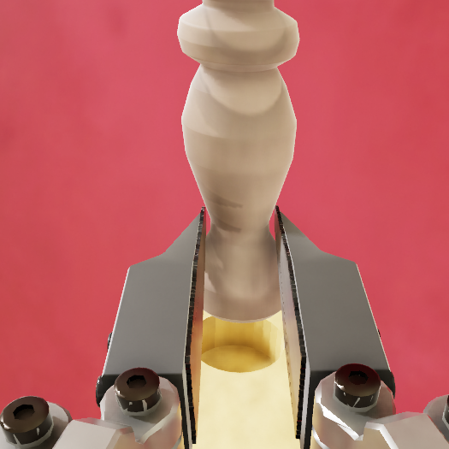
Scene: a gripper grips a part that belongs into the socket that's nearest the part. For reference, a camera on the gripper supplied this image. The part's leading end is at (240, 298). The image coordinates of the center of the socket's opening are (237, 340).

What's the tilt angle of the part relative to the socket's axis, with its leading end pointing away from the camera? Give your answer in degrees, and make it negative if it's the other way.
-2

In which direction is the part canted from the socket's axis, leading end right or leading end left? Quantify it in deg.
0 degrees

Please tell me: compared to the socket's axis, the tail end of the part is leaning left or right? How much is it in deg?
0 degrees

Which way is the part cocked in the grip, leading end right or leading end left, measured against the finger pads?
left

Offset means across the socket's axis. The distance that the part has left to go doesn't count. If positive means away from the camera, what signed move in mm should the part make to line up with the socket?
+9.2 mm

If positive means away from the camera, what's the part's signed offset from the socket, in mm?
-9.2 mm

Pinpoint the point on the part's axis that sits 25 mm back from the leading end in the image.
(244, 206)

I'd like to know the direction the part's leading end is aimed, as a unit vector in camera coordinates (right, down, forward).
[-0.03, 0.82, 0.57]

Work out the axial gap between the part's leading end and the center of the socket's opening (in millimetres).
22.4

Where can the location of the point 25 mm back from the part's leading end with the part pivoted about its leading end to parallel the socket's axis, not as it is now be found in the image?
(244, 208)

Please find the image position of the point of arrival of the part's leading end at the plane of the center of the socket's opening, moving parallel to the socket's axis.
(236, 364)
